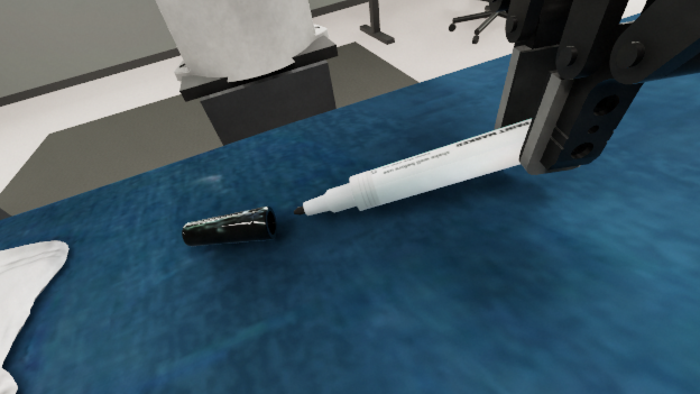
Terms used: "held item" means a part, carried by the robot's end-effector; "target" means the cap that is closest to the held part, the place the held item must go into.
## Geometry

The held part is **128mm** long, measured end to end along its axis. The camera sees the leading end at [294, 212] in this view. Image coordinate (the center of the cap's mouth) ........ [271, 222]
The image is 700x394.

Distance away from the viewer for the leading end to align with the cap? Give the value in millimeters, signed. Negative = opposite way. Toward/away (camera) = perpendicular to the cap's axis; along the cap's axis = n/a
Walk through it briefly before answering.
Leading end at [294, 212], cap at [271, 222]
Gap along the axis ≈ 11.7 mm
Pushed straight in, it lands at [270, 216]
Its miss has a component of 0.2 px away from the viewer
Scale that way ≈ 0.66 px/mm
Offset = 0.2 / 0.66 = 0.3 mm
Answer: -0.3
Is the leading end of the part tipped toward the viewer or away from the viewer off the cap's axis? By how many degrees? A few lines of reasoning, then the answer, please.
If it were straight, the part would be seen about 76° from end-on
It's seen about 68° from end-on
Its rear end leans 76 - 68 = 8° toward the viewer, so its leading end points away from the viewer
Answer: 8 deg away
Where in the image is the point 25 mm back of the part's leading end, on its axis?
[342, 197]
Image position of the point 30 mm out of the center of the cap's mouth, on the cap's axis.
[331, 213]
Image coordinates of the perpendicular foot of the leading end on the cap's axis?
[294, 219]
